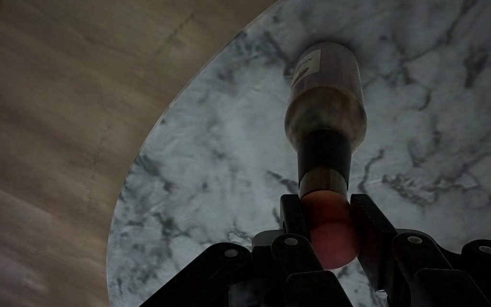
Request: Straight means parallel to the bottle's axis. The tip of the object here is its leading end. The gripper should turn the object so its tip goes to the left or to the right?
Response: So the tip goes to the right.

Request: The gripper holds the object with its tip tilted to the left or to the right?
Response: The tip is tilted to the left.

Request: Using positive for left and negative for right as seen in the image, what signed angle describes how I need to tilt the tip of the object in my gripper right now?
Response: -10°
